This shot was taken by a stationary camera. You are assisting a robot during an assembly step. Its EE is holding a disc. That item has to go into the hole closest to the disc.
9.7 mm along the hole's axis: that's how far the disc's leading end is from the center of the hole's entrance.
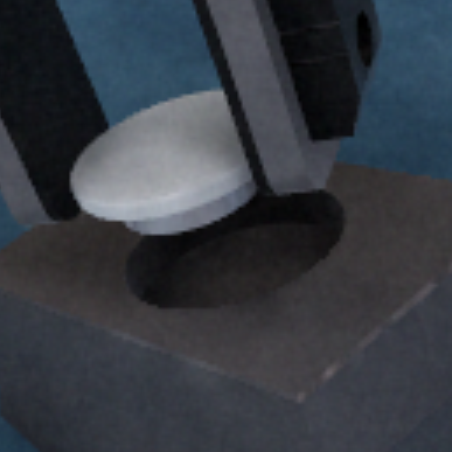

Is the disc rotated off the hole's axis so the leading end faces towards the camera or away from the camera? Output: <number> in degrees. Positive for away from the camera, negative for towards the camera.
-1.4
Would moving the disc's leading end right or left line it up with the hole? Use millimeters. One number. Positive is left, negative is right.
-3.0
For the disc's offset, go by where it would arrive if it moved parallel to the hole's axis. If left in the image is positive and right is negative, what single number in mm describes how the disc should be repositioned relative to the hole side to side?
-3.0 mm
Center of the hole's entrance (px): [231, 243]
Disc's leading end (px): [191, 195]
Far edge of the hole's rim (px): [214, 195]
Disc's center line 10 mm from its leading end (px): [169, 130]
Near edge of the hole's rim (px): [250, 298]
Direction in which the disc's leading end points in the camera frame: [0.39, 0.80, 0.46]
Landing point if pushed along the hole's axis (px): [211, 254]
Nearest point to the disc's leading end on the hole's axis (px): [211, 184]
